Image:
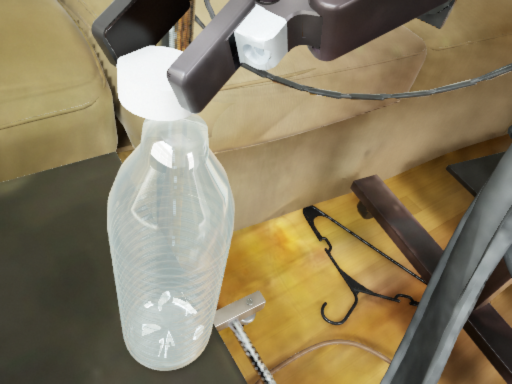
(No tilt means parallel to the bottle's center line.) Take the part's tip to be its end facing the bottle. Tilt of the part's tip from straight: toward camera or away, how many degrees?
Toward, 2°
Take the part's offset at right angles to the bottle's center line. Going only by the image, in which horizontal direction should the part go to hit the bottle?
Rightward
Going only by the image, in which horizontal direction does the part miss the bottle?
Leftward
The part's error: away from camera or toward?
Away from the camera.
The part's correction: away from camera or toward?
Toward the camera.
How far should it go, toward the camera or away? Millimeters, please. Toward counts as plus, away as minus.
+2 mm
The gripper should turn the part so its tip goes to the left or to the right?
So the tip goes to the right.
